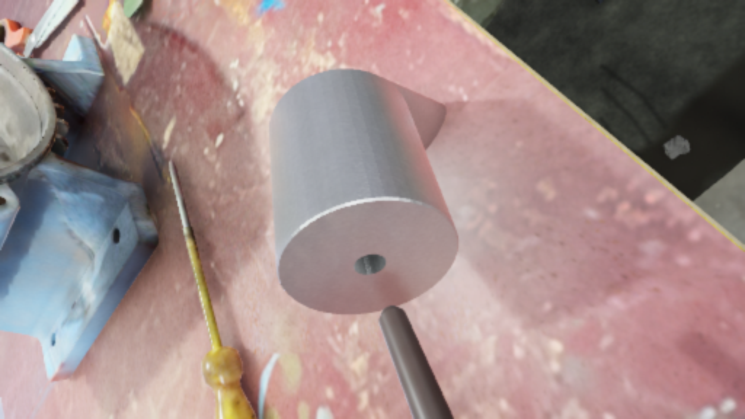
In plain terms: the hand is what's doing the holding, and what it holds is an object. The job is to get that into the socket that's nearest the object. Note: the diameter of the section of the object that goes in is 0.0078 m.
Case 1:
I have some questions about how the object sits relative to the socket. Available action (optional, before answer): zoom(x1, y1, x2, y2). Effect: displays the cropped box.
zoom(230, 99, 550, 419)
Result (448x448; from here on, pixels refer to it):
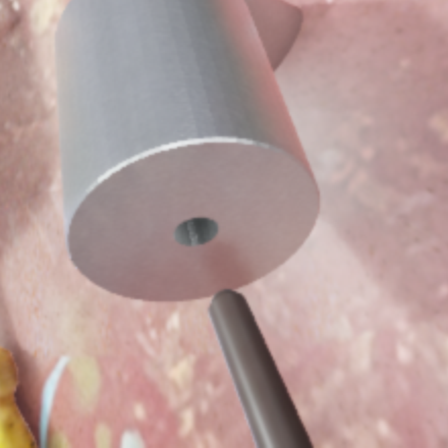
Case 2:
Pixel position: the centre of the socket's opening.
[196, 231]
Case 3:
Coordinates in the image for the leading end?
[223, 296]
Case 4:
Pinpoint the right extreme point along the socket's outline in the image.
[218, 226]
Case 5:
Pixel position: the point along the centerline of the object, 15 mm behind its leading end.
[254, 374]
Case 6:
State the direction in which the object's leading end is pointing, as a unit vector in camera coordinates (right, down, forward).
[-0.30, -0.65, 0.69]
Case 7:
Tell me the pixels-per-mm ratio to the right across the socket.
5.2
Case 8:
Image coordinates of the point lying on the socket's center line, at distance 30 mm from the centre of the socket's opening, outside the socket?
[228, 378]
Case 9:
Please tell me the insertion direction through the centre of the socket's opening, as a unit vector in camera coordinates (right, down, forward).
[-0.18, -0.71, 0.68]
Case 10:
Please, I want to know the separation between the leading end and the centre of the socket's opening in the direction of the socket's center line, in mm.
17.8
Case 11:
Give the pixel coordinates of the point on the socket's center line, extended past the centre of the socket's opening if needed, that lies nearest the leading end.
[214, 313]
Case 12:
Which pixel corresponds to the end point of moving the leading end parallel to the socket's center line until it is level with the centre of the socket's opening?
[204, 214]
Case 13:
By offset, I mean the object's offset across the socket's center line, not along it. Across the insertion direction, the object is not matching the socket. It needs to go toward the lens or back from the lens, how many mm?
Back from the lens, 4.7 mm.
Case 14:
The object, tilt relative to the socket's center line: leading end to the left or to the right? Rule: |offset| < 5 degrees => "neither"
Left
